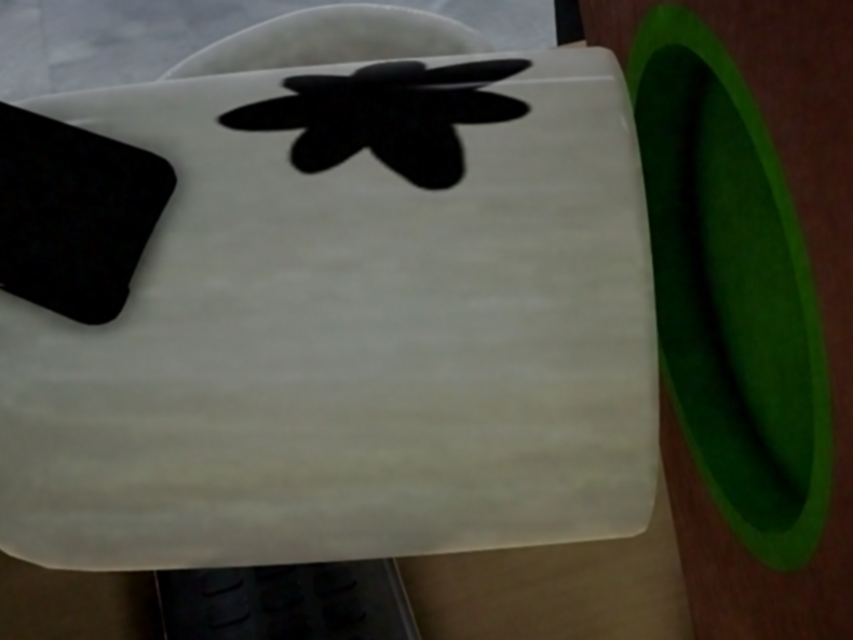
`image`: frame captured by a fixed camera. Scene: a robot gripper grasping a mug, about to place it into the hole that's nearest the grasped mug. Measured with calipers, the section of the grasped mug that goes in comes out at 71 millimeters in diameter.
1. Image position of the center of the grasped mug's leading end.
[624, 294]

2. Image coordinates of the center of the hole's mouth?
[710, 295]

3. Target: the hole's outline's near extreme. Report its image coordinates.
[796, 277]

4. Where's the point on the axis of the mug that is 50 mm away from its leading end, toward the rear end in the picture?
[284, 320]

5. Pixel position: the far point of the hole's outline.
[652, 307]

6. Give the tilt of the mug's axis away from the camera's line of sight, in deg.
84°

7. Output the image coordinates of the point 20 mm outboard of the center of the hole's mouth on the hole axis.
[581, 326]

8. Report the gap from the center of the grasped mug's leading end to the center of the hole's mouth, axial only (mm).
12.3 mm

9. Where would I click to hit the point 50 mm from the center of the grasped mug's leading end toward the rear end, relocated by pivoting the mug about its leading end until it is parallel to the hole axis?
[289, 373]

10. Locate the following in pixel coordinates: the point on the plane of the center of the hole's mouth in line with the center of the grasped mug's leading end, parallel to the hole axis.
[703, 276]

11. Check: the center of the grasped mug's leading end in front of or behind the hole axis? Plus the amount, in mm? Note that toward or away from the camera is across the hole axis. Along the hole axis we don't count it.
behind, 1.4 mm

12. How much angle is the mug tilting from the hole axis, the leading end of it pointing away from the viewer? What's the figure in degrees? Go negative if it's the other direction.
-7

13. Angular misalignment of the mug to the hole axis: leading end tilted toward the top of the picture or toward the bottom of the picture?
down

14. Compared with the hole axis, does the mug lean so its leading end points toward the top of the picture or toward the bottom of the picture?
down
